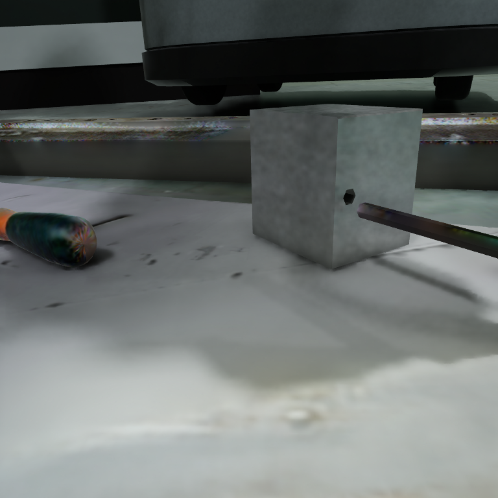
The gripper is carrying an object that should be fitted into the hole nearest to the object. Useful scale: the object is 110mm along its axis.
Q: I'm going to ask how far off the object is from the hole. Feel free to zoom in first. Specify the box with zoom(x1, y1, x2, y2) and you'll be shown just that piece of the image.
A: zoom(300, 140, 430, 270)
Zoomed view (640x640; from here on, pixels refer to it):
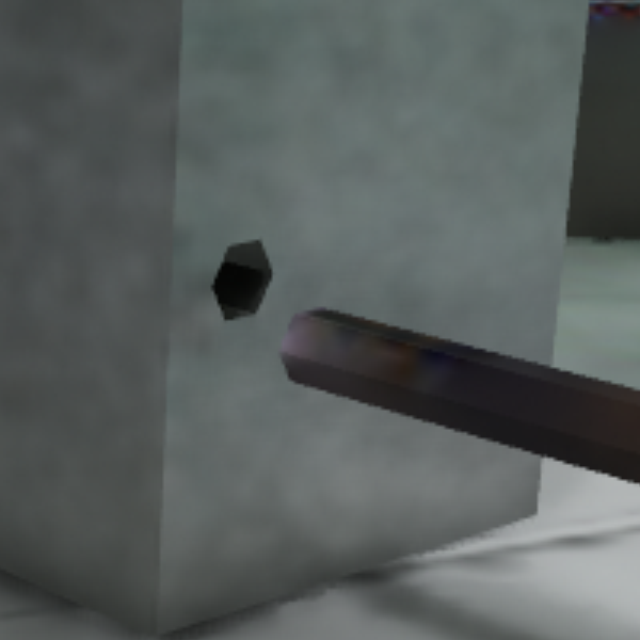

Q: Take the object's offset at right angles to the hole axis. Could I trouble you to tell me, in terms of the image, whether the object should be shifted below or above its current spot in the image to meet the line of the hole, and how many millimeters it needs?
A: Above, 3 mm

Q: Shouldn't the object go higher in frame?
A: Yes

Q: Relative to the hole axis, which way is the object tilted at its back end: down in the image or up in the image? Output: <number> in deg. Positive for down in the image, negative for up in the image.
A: 0

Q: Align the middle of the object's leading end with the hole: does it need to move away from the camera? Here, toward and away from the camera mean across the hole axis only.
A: no

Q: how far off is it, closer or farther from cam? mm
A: farther, 1 mm
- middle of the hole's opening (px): (242, 280)
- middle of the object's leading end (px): (305, 344)
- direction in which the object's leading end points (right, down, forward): [-0.56, -0.27, 0.78]
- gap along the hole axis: 6 mm
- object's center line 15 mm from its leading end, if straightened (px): (477, 393)
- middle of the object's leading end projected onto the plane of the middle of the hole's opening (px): (237, 324)
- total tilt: 0 degrees
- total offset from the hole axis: 3 mm
